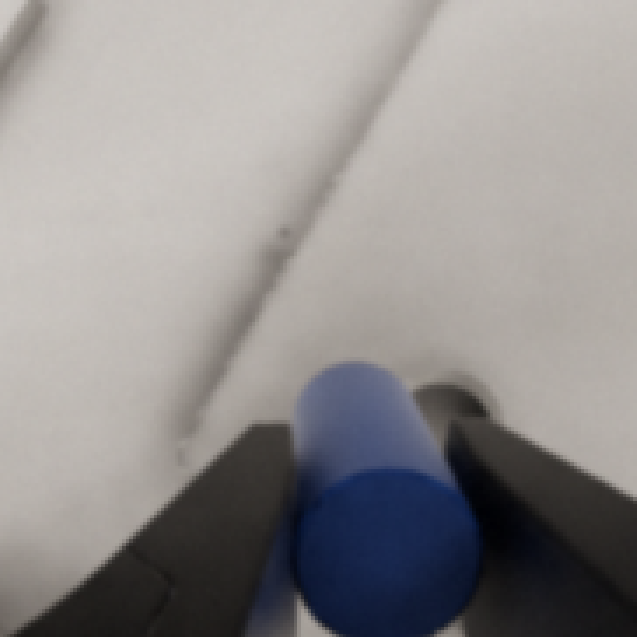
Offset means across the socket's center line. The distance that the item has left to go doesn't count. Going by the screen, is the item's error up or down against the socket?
The error is down on the screen.

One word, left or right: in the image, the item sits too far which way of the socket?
left

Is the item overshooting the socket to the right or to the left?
left

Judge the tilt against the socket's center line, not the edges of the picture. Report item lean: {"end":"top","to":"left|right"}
{"end":"top","to":"right"}

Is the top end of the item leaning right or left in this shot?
Right.

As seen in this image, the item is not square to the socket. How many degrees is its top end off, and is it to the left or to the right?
5.0 degrees, to the right

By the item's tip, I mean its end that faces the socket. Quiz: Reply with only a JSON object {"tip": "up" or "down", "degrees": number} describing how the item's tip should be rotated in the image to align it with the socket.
{"tip": "down", "degrees": 19.5}

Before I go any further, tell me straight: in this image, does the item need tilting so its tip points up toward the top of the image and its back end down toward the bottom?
No
